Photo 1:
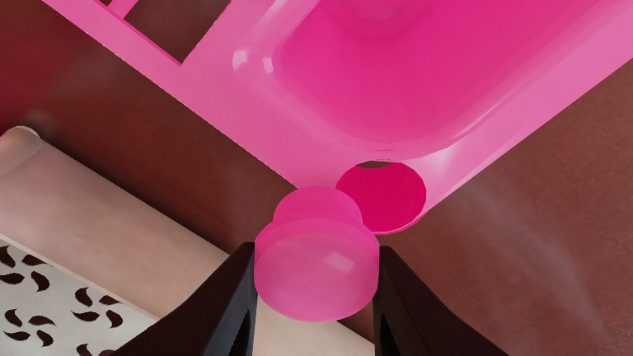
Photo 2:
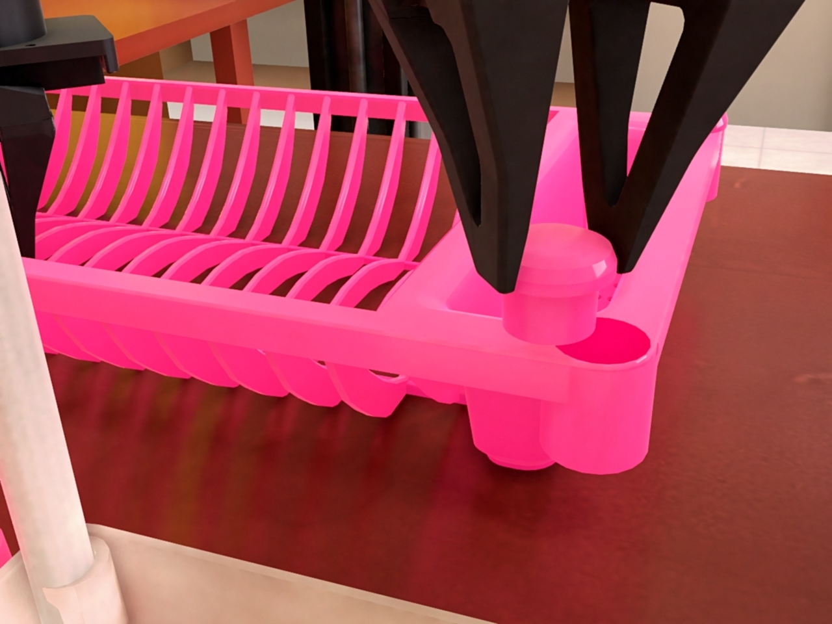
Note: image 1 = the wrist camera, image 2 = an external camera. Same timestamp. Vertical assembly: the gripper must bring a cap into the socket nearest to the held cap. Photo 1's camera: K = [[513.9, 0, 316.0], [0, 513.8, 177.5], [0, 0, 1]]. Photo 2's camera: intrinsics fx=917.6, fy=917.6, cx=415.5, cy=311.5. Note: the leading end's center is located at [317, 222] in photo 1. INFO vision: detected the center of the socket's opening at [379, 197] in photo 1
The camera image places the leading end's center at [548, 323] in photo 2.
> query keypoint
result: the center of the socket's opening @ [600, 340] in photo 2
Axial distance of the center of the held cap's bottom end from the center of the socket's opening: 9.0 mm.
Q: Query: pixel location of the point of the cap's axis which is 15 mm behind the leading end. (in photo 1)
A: [316, 264]
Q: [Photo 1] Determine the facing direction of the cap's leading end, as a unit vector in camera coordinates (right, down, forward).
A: [0.02, -0.56, 0.83]
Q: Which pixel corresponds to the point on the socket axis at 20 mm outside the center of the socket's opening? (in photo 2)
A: [606, 267]
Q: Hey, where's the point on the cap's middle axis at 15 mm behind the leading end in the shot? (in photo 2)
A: [551, 265]
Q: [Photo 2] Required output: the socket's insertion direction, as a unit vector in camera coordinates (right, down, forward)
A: [0.03, 0.89, 0.46]
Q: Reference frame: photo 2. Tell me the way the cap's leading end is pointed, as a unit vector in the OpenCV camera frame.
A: [0.02, 0.89, 0.45]
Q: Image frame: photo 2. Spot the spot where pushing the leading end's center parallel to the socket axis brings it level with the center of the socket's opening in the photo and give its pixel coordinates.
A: [547, 355]
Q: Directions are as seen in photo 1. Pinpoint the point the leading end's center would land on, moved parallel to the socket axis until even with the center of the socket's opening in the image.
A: [318, 200]
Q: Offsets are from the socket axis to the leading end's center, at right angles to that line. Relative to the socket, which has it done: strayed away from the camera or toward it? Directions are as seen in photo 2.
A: toward
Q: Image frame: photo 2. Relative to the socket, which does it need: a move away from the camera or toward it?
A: away
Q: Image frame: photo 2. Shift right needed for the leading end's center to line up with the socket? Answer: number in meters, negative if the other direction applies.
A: 0.0128
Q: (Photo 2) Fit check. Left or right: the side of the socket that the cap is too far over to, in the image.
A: Left
